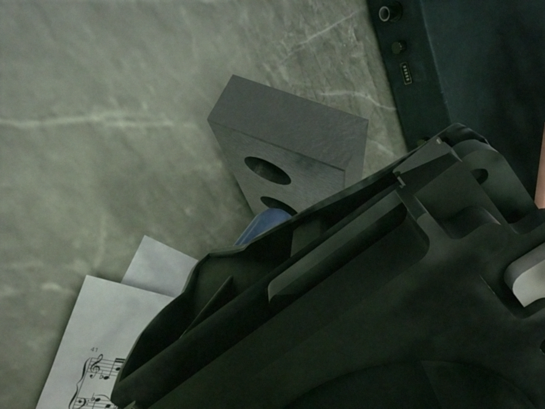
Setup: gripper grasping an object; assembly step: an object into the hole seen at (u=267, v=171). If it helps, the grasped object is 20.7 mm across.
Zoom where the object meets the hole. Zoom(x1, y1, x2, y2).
zoom(180, 100, 370, 290)
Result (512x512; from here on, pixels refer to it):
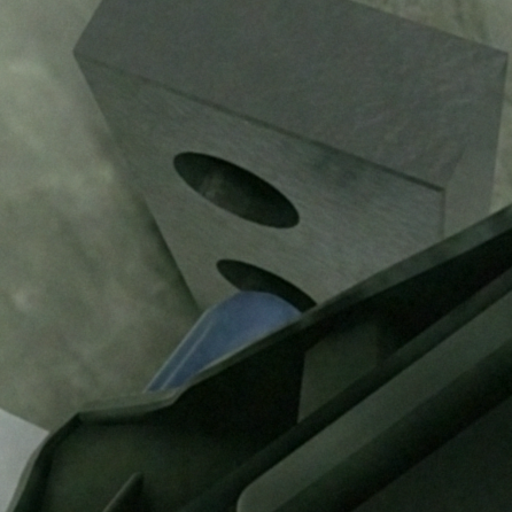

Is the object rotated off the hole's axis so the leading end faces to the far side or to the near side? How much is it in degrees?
2° to the far side

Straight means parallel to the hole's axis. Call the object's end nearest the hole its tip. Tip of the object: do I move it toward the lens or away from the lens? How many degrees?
Toward the lens, 2°

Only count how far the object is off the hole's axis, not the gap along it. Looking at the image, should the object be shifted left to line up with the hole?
Yes

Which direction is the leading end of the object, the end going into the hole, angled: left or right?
right

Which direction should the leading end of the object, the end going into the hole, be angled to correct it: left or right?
left
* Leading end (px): (287, 314)
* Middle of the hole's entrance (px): (235, 191)
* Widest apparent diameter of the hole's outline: 141 px
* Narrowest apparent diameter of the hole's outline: 46 px
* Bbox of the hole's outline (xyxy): [173, 151, 299, 228]
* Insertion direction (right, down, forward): [0.43, -0.86, 0.27]
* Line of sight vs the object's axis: 73°
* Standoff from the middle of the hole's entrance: 14.6 mm
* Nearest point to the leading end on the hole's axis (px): (195, 269)
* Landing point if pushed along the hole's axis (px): (325, 235)
